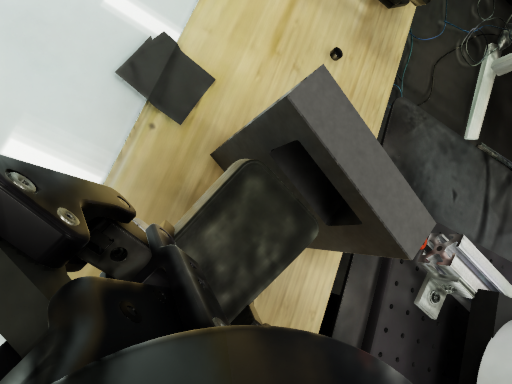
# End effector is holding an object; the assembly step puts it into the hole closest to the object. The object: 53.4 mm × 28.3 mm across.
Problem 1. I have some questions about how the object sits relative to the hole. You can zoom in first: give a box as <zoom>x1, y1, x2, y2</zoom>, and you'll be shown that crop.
<zoom>150, 60, 440, 350</zoom>
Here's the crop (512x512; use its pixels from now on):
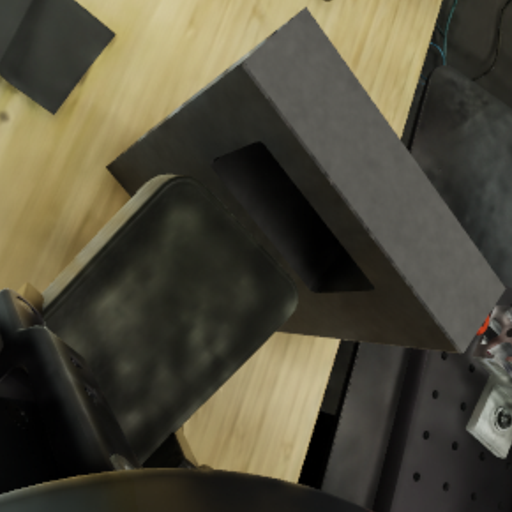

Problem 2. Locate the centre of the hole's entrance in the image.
[288, 224]

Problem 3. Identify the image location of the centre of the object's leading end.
[236, 226]

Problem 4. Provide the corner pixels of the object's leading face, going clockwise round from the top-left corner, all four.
[174, 172], [195, 168], [305, 286], [269, 272]

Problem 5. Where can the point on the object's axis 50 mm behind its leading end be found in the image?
[116, 350]

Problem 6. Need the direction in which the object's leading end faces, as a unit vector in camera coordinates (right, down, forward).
[0.70, -0.71, 0.10]

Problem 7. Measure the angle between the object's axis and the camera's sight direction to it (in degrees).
80°

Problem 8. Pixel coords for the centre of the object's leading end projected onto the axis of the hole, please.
[266, 248]

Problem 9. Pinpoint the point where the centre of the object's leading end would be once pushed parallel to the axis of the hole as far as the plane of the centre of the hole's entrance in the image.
[259, 202]

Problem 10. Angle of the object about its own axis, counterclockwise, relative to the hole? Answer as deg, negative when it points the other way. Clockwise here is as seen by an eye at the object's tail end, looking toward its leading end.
+1

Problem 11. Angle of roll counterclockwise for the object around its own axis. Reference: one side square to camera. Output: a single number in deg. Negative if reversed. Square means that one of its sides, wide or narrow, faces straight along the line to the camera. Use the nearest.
-15

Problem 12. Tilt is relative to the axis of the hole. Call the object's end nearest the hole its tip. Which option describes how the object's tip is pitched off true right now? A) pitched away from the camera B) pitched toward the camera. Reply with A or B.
B

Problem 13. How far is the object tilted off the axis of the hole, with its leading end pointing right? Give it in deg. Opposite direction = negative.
+1

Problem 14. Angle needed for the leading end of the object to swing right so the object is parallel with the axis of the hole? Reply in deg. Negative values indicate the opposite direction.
-1
